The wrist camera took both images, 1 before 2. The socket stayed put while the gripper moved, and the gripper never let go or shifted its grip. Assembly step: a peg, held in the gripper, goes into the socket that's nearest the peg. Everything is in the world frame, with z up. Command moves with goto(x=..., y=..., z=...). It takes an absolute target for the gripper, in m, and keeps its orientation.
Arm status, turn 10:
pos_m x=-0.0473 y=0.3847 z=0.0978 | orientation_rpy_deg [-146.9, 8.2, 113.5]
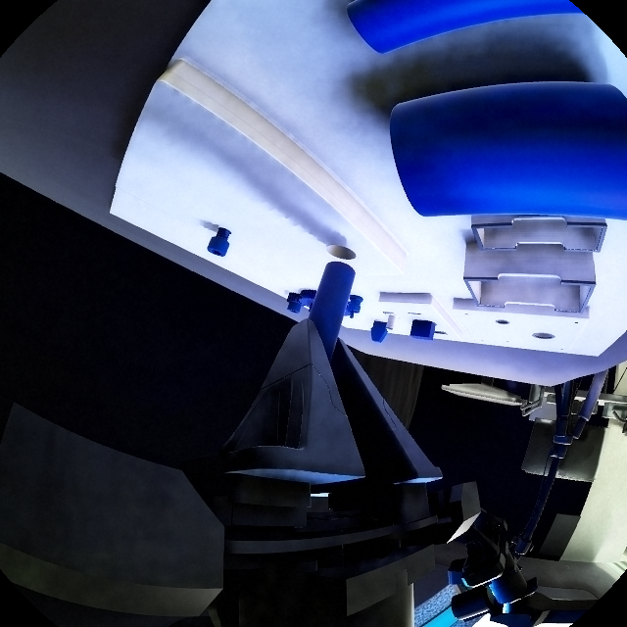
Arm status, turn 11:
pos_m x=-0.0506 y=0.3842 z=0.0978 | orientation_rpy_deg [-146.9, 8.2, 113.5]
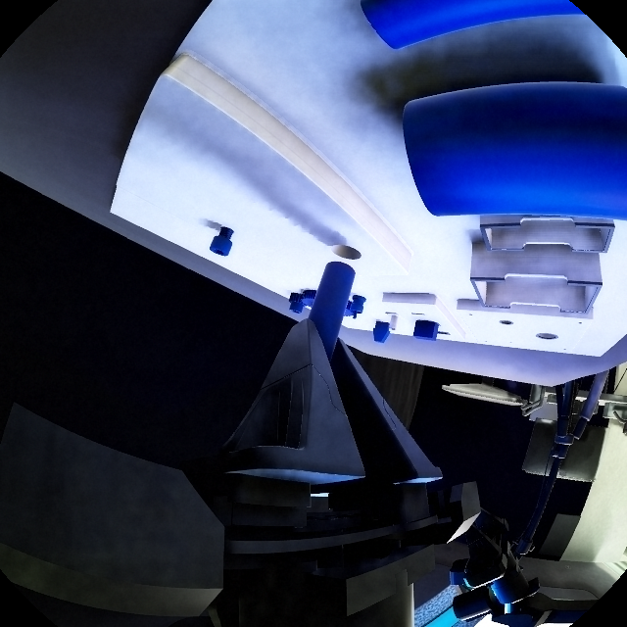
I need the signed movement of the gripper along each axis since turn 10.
x=-0.0033 y=-0.0005 z=0.0000
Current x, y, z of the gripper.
x=-0.0506 y=0.3842 z=0.0978
